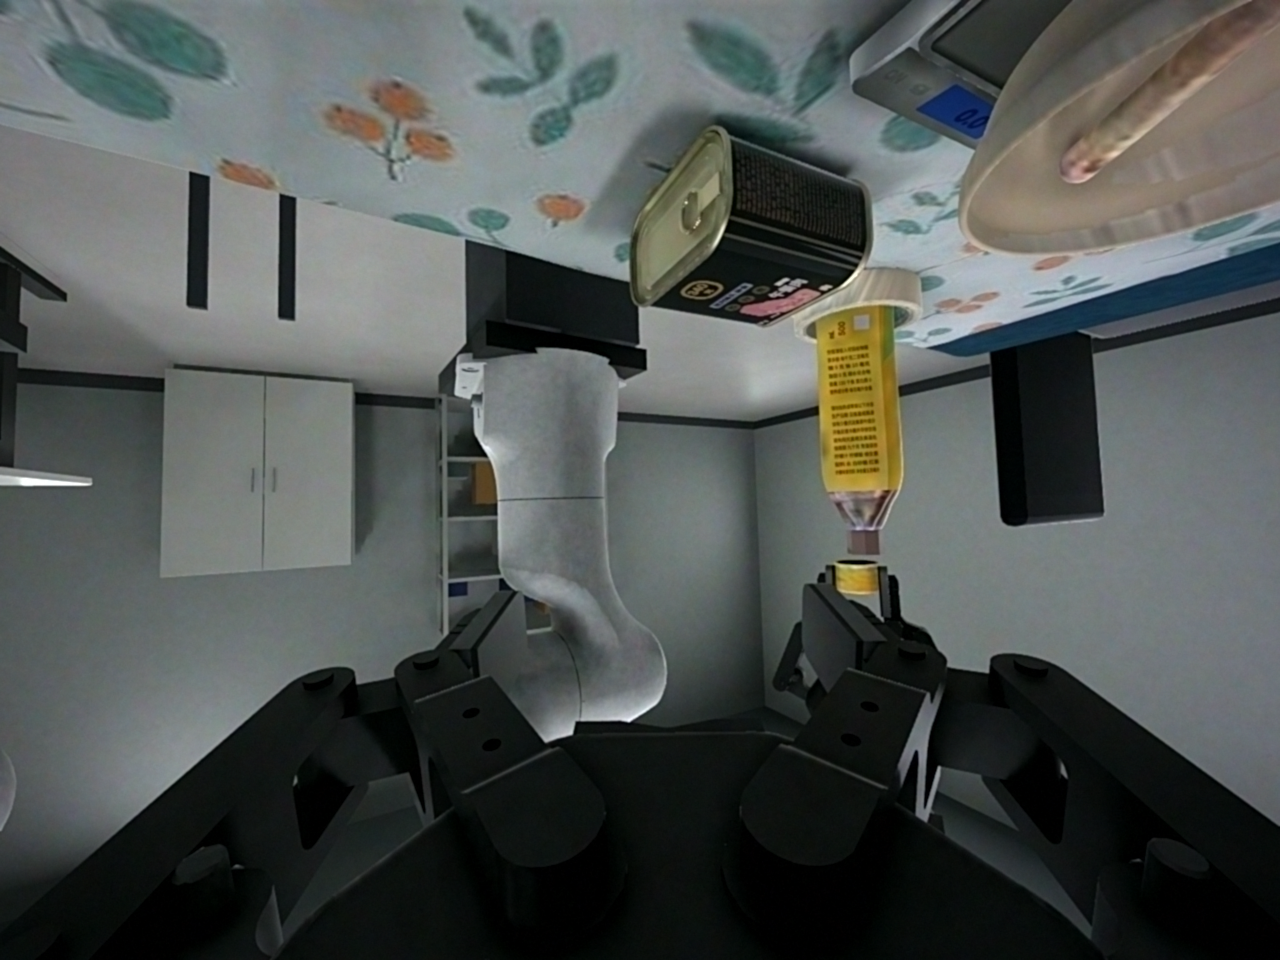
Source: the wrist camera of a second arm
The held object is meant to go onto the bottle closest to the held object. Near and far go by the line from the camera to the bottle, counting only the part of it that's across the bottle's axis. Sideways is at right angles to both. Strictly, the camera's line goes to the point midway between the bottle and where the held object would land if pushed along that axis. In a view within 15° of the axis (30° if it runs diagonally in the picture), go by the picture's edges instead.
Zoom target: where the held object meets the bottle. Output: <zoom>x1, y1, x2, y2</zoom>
<zoom>810, 510, 920, 620</zoom>
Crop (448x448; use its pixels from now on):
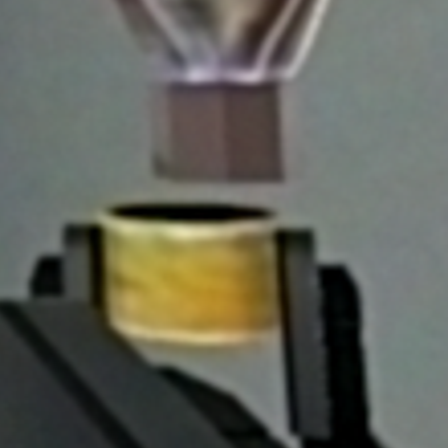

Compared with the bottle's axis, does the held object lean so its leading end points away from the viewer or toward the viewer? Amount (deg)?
toward, 1°

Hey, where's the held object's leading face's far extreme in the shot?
[188, 201]

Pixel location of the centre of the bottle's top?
[228, 177]

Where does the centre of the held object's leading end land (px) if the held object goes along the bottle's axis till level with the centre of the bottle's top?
[185, 175]

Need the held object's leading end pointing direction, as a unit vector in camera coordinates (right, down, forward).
[-0.04, -1.00, 0.04]

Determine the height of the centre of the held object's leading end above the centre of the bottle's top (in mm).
7 mm

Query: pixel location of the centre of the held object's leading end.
[187, 212]
